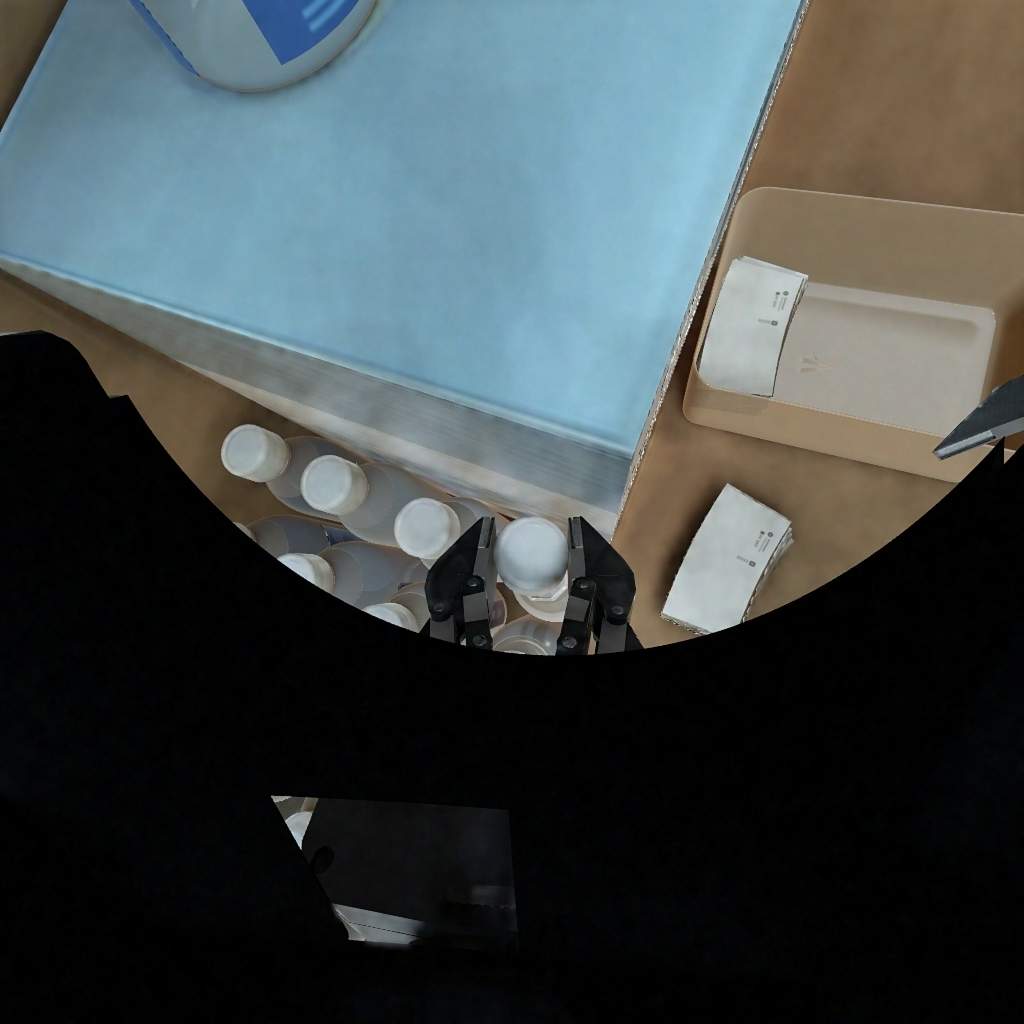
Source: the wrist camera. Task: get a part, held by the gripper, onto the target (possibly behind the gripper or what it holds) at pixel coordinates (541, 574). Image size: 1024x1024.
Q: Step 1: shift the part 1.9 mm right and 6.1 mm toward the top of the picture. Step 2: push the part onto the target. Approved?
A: No. That move goes the wrong way. Swing the part's rear end 7 deg left and 9 deg toward the bottom of the picture, pivoting on its leading end. Shift the part 1.9 mm right and 6.1 mm toward the bottom of the picture. Then push it straight on.

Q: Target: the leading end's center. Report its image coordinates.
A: (531, 560)

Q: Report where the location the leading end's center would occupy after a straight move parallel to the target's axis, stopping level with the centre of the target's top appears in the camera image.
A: (537, 562)

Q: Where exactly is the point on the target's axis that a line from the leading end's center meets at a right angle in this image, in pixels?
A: (536, 573)

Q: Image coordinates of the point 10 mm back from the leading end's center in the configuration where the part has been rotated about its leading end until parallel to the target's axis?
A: (528, 558)
